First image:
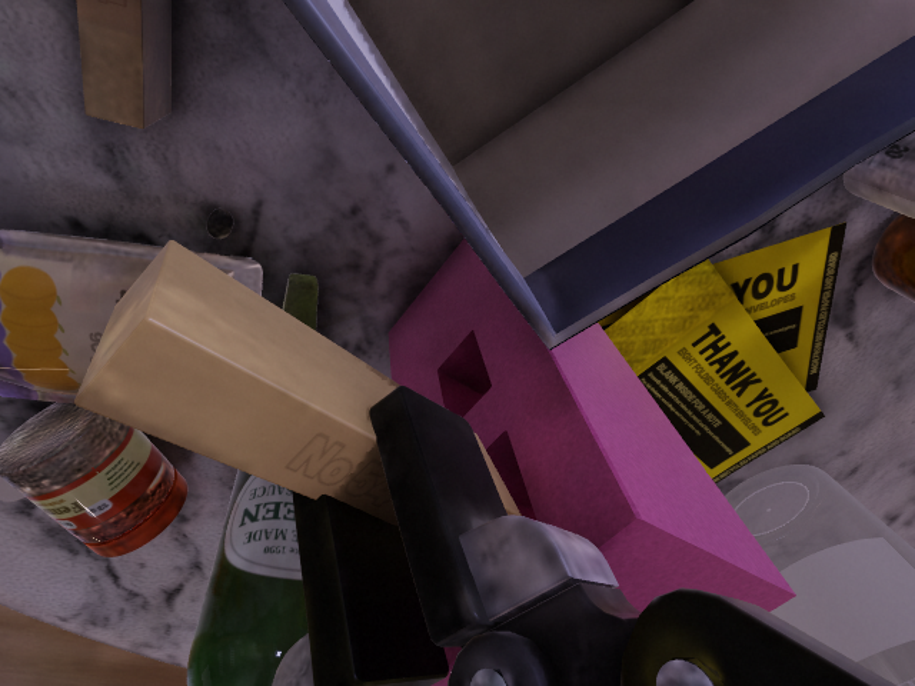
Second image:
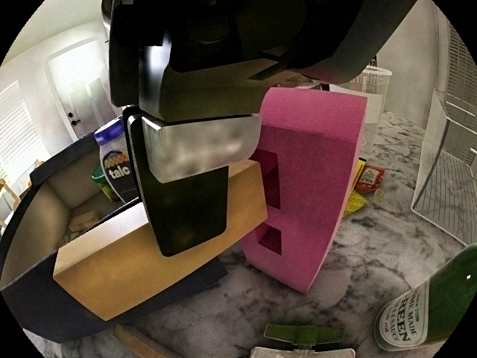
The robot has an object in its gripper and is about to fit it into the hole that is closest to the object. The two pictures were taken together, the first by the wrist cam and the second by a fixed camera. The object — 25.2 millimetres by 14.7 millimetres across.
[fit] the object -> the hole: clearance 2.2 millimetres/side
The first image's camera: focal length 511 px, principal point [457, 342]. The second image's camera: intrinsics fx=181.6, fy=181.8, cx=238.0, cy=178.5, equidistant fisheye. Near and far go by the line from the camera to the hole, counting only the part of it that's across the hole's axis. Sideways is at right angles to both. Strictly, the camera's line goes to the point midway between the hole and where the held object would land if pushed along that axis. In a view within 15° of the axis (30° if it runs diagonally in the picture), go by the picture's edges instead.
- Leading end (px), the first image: [474, 493]
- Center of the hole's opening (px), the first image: [493, 501]
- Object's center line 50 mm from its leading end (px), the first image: [285, 393]
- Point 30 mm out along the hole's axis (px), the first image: [382, 453]
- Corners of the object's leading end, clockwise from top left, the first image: [434, 473], [477, 433], [523, 516], [471, 562]
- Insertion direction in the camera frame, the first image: [0.77, 0.45, 0.44]
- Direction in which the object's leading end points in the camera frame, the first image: [0.64, 0.50, 0.59]
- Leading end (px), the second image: [251, 187]
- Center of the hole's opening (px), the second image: [259, 178]
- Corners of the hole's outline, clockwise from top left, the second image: [235, 143], [277, 153], [280, 210], [247, 196]
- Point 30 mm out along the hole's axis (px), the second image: [209, 229]
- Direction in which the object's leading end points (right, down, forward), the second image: [0.76, -0.43, 0.49]
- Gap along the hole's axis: 5.6 mm
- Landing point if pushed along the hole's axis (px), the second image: [259, 178]
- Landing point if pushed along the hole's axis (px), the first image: [493, 501]
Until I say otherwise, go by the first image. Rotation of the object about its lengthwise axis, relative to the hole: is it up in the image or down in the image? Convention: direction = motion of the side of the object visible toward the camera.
Up
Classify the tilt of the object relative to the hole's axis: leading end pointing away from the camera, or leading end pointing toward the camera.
Away
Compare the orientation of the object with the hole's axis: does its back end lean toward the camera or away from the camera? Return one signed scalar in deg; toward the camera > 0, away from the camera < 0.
11.4
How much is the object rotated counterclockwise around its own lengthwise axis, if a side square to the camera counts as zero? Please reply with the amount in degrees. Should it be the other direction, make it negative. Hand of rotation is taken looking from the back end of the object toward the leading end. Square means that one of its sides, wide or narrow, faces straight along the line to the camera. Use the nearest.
-28.7
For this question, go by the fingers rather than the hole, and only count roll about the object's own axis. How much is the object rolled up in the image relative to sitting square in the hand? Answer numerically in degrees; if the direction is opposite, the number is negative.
9.2
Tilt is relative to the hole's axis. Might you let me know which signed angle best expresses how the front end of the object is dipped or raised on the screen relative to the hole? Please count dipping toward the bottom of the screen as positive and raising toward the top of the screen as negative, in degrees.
+3.1°
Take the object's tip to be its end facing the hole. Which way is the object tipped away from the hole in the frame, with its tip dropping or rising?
dropping
